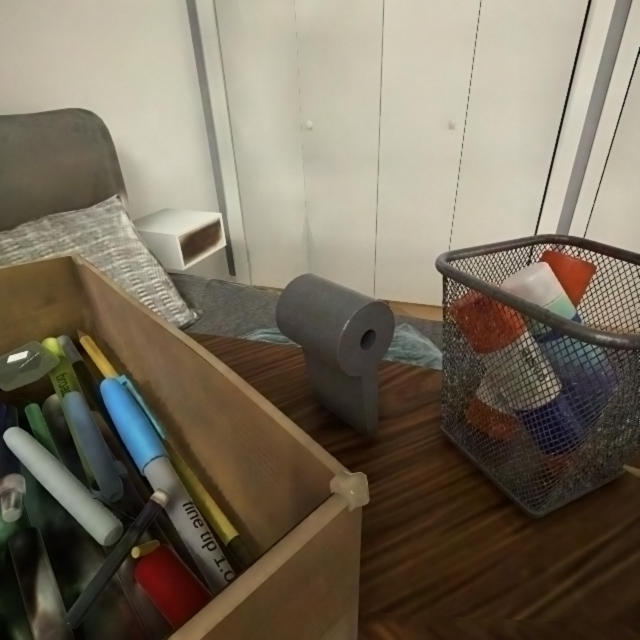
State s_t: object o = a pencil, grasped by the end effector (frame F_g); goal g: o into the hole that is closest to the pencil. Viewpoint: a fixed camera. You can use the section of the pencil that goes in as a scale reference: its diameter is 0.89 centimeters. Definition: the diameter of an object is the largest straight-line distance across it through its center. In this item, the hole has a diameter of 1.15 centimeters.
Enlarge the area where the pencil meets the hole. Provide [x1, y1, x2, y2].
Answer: [260, 230, 640, 610]
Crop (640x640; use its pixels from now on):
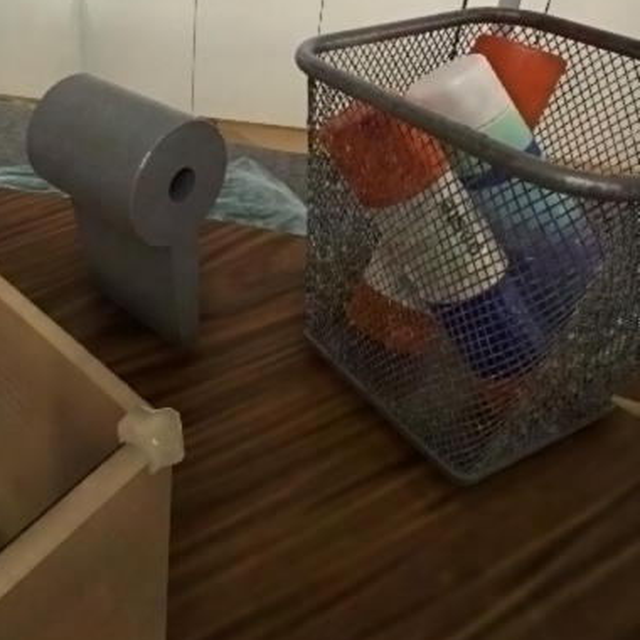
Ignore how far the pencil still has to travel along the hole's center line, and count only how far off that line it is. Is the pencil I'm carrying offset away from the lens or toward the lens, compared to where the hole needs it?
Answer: It's offset toward the lens.
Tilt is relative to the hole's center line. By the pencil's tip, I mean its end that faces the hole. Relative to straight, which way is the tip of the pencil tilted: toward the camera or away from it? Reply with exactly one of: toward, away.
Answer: toward
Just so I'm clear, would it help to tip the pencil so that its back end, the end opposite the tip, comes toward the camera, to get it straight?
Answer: Yes
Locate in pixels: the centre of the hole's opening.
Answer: (182, 184)
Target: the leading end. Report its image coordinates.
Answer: (611, 397)
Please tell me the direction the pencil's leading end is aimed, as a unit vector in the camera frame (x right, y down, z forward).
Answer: [-0.77, -0.38, 0.51]
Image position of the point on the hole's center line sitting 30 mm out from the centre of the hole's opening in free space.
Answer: (260, 225)
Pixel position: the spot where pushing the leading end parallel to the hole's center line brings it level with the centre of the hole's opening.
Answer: (179, 179)
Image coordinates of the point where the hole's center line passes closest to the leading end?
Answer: (609, 403)
